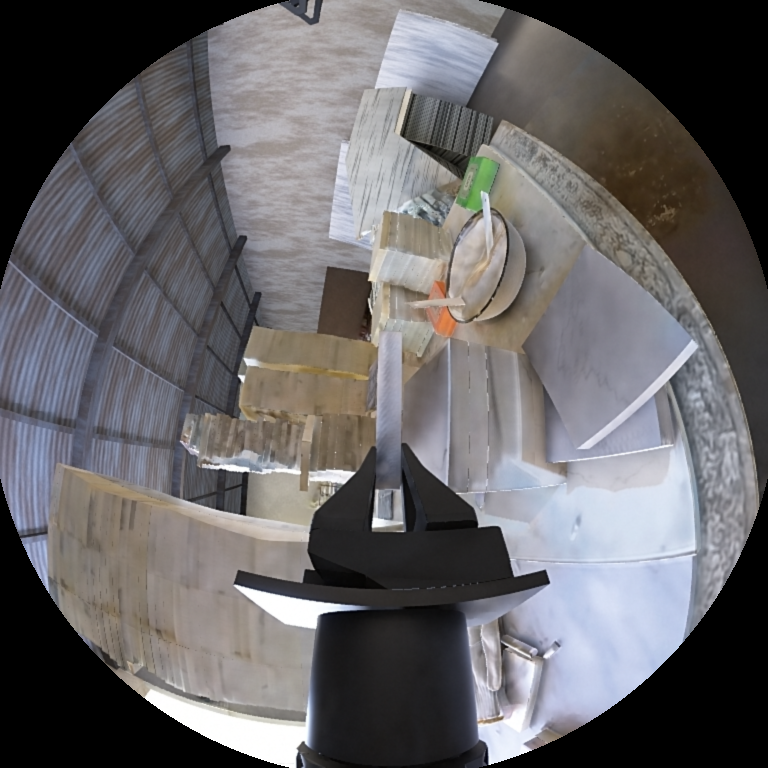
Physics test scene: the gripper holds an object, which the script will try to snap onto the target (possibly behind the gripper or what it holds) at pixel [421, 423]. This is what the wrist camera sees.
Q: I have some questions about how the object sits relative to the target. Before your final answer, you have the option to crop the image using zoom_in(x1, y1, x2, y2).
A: zoom_in(230, 240, 560, 570)
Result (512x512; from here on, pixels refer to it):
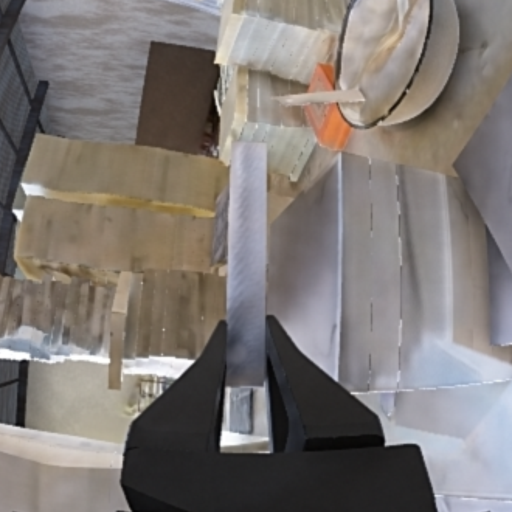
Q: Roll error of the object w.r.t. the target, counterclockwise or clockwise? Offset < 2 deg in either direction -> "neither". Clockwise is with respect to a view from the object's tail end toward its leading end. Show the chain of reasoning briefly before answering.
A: Across its leading end, its midline runs from (255, 373) to (258, 177)
Matched to the target, that would run from (256, 373) to (258, 179)
So it's rolled about 3° clockwise
Answer: clockwise
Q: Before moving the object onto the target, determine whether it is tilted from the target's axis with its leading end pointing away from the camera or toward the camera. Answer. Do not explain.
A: toward
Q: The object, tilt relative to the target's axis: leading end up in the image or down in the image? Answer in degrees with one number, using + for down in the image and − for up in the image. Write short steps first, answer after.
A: Leading end at (257, 272)
10 mm back along its center line: (237, 272)
If it were straight, that would be at (238, 270)
The difference has a component of 1.5 px down in the image
At about 2.0 px/mm, that's 1.5 / 2.0 = 0.8 mm
Its tail end leans asin(0.8 / 10) = 5° that way, so its leading end points up in the image
Answer: -5
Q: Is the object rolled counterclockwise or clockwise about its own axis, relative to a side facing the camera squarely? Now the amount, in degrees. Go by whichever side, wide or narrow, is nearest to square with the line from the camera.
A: 7 deg counterclockwise
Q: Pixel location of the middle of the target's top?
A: (296, 285)
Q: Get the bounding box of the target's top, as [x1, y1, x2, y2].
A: [263, 150, 340, 395]
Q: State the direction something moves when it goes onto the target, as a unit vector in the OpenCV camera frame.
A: [0.97, 0.12, 0.20]
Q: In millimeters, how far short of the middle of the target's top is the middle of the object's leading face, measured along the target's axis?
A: 21.4 mm
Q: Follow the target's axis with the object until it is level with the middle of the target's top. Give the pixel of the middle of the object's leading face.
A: (297, 276)
